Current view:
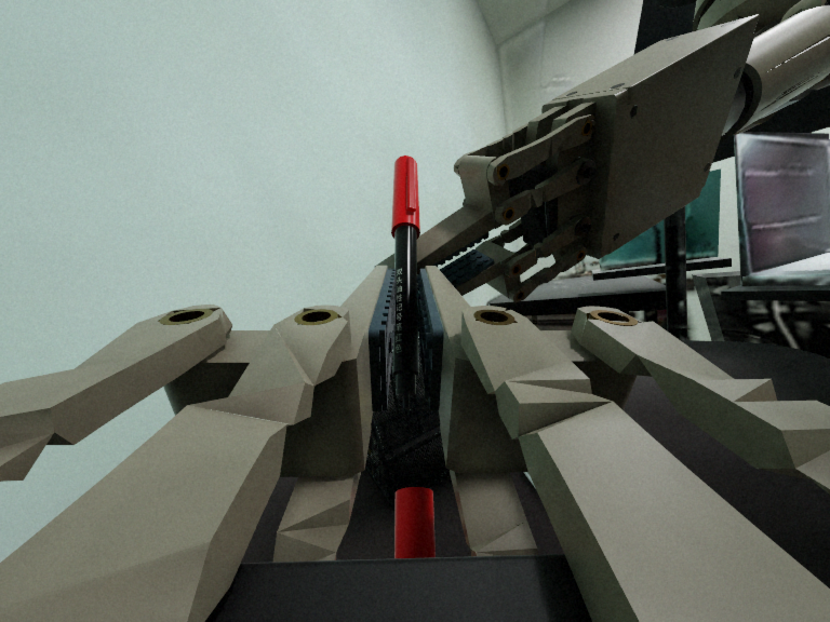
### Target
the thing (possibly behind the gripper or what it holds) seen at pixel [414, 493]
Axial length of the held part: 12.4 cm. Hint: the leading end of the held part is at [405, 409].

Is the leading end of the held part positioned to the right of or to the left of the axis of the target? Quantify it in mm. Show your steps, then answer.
Leading end at [405, 409], target at [414, 493]
Gap along the axis ≈ 23.7 mm
Pushed straight in, it lands at [405, 495]
Its miss has a component of 8.6 px left
Scale that way ≈ 3.93 px/mm
Offset = 8.6 / 3.93 = 2.2 mm
Final answer: left, 2.2 mm
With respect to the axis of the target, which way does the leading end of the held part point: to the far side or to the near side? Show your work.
Leading end at [405, 409]
50 mm back along its center line: [405, 280]
If it were straight, that would be at [406, 309]
The difference has a component of 33.7 px to the near side
At about 1.81 px/mm, that's 33.7 / 1.81 = 18.6 mm
Its rear end leans asin(18.6 / 50) = 22° that way, so its leading end points to the far side
Final answer: far side
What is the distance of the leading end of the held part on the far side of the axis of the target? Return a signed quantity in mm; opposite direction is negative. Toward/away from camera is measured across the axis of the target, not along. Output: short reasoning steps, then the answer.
Leading end at [405, 409], target at [414, 493]
Gap along the axis ≈ 23.7 mm
Pushed straight in, it lands at [405, 495]
Its miss has a component of 2.3 px to the far side
Scale that way ≈ 1.18 px/mm
Offset = 2.3 / 1.18 = 1.9 mm
Final answer: 1.9
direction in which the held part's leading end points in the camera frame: [0.02, 0.89, -0.46]
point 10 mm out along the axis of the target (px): [413, 451]
